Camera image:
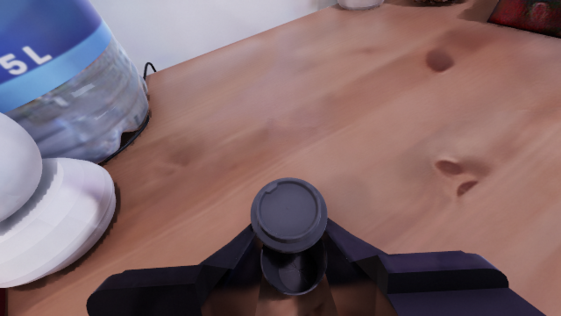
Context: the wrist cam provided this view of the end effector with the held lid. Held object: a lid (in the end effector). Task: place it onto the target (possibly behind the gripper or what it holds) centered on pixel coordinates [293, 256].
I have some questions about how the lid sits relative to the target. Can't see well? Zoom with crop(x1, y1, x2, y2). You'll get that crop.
crop(210, 96, 430, 316)
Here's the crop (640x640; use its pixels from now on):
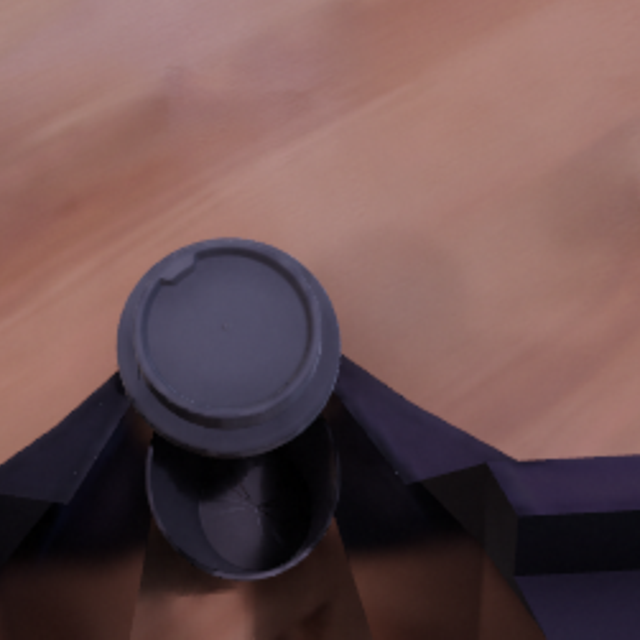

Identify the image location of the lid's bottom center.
(227, 341)

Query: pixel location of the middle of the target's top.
(241, 466)

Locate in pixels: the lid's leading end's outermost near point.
(260, 454)

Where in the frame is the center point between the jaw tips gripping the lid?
(230, 362)

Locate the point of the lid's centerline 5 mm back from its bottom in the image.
(226, 329)

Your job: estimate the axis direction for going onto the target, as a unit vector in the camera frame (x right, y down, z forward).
[0.13, 0.59, 0.80]

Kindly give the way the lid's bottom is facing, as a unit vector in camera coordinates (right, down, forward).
[0.06, 0.58, 0.82]

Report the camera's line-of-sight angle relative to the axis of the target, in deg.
13

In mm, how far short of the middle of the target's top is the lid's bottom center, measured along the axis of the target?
Unclear when looking along the axis: about 2 to 14 mm. A look from the side would settle it.

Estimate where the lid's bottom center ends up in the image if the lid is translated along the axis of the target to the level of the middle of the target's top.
(231, 356)

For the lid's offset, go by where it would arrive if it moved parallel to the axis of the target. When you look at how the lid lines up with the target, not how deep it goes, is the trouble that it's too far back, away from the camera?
Yes

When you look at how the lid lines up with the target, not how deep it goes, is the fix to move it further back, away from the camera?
No
